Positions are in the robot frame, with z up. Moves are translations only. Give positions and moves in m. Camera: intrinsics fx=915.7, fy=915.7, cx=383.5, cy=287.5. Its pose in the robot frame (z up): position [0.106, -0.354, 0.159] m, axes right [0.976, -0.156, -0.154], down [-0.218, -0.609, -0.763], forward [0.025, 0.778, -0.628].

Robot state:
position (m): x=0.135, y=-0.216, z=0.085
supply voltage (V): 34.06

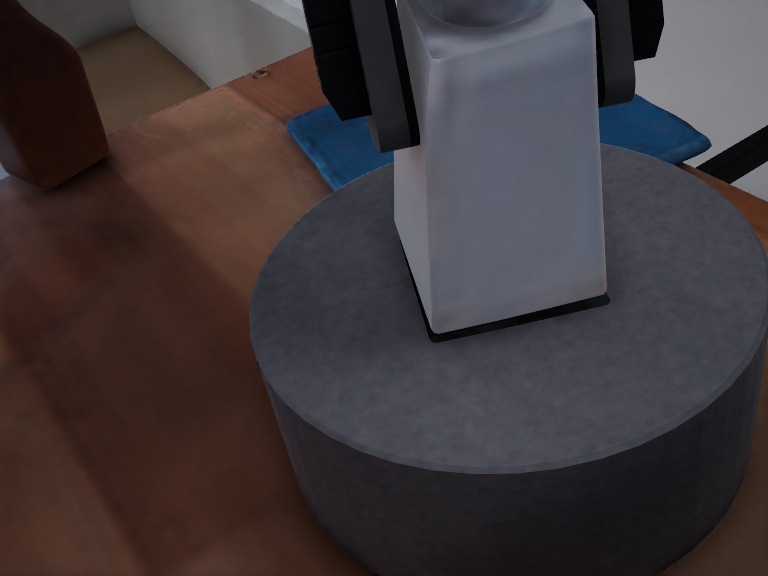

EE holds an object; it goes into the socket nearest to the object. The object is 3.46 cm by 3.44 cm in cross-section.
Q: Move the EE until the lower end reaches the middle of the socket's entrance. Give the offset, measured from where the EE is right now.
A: x=0.000, y=0.000, z=-0.004
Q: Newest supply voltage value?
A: 34.06 V
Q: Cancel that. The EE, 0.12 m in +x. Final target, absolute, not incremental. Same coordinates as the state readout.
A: x=0.255, y=-0.216, z=0.085
